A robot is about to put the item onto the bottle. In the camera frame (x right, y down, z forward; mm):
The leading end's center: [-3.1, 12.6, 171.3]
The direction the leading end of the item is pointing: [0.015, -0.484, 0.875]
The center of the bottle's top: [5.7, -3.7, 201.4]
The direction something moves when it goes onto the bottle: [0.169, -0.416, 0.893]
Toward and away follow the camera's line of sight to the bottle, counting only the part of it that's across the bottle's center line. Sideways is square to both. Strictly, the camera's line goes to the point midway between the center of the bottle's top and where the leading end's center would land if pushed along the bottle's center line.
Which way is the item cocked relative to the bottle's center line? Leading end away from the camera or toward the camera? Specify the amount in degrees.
Toward, 1°
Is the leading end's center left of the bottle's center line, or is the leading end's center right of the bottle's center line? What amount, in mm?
Left, 2.2 mm
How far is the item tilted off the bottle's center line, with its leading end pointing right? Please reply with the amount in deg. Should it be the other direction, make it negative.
-10
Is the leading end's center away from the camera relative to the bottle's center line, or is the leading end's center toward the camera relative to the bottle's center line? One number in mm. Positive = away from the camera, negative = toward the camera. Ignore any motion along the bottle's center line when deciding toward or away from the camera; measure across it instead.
+2.8
